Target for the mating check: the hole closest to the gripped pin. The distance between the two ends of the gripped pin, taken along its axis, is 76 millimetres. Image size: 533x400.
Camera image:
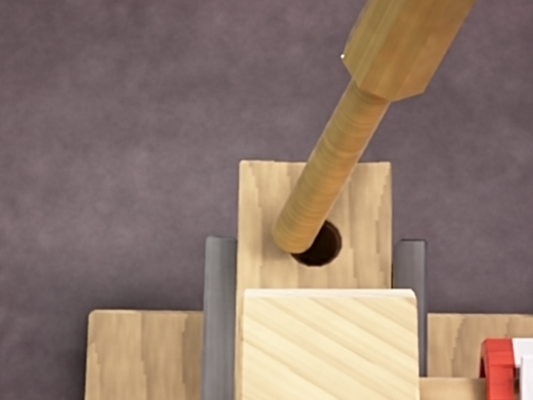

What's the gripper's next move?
Swing the gripped pin's rear end 18° left and 8° towards the camera, pivoting on its leading end. Shift the gripped pin 3.6 mm right and 1.7 mm away from the camera. Then guide it straight in.
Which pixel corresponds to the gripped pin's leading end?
(289, 240)
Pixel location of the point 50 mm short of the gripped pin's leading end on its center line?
(403, 31)
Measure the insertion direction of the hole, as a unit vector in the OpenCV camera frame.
[0.04, 0.42, 0.91]
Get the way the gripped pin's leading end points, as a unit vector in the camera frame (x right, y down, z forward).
[-0.27, 0.52, 0.81]
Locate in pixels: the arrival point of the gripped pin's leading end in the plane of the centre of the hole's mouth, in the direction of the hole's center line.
(289, 253)
